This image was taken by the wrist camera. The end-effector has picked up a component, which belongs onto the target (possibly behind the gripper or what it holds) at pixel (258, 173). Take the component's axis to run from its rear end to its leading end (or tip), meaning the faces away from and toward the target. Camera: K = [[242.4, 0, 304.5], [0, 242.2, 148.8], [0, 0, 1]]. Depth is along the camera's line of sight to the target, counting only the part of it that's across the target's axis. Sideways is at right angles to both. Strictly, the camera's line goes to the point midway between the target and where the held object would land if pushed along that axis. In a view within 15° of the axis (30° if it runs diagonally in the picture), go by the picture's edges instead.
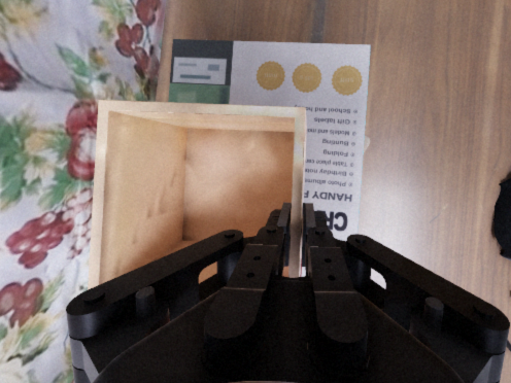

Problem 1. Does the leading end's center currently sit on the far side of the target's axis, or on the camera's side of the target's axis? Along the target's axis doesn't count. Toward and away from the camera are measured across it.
far side

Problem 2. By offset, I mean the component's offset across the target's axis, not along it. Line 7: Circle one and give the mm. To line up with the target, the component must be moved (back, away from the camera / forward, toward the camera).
Forward, toward the camera, 9 mm

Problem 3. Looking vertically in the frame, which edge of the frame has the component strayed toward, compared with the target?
The bottom edge

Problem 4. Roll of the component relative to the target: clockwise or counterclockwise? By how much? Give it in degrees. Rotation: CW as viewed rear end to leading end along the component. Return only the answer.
counterclockwise, 2 degrees

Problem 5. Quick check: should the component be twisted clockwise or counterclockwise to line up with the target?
clockwise

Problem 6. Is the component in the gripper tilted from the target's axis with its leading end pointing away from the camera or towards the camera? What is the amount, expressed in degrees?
away, 4 degrees

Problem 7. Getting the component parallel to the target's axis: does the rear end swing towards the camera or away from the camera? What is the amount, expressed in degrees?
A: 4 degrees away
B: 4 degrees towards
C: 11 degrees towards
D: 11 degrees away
A
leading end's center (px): (241, 190)
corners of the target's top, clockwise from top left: (172, 38), (371, 44), (352, 319), (153, 293)
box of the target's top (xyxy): [153, 38, 371, 319]
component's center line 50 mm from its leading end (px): (222, 201)
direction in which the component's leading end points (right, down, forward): [0.01, 0.02, 1.00]
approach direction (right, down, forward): [0.09, 0.01, 1.00]
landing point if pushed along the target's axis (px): (253, 185)
